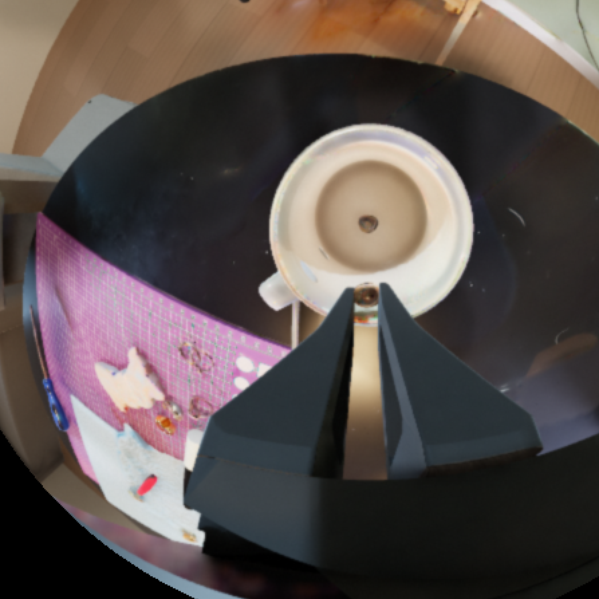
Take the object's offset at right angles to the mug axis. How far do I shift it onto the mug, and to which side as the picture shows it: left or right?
0.8 mm to the right
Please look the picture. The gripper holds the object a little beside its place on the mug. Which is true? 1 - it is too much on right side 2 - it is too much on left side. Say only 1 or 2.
2
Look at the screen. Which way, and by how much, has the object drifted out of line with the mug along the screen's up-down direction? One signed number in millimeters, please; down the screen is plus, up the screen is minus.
+23.0 mm
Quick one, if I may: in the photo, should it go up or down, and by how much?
Up, 23.0 mm
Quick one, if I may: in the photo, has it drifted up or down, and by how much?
Down, 23.0 mm
